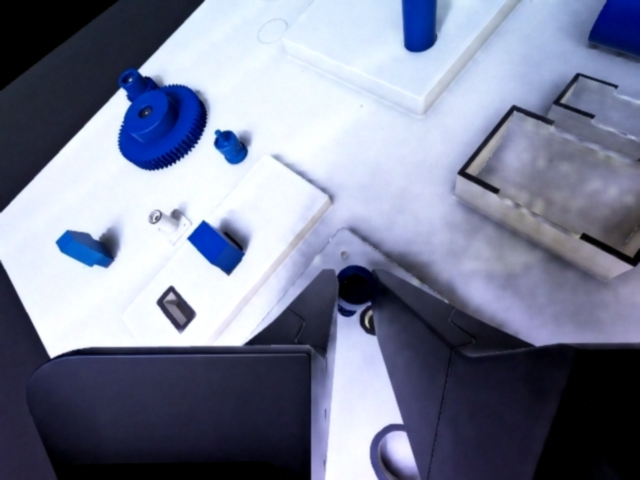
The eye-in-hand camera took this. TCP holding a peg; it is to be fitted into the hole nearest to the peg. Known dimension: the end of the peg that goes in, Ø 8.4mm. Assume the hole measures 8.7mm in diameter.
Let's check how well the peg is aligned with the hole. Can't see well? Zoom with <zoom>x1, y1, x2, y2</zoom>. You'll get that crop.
<zoom>280, 240, 410, 370</zoom>
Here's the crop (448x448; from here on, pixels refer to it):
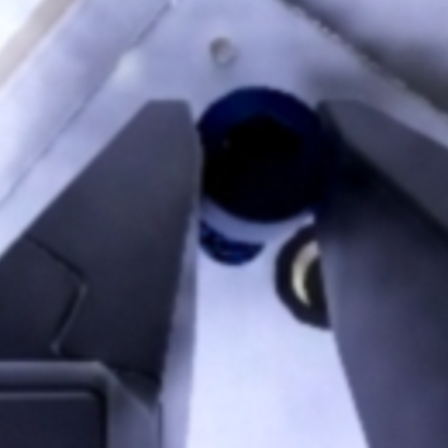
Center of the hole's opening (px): (327, 274)
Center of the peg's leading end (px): (230, 229)
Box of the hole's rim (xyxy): [291, 237, 364, 312]
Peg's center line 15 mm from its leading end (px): (243, 195)
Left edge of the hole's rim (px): (291, 275)
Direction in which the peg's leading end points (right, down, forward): [-0.01, 0.40, 0.91]
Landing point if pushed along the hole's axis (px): (256, 249)
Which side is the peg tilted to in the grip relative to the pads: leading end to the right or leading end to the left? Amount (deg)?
Right, 0.5 degrees
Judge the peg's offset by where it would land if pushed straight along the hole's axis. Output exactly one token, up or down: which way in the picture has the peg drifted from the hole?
up
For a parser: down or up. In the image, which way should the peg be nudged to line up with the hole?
down
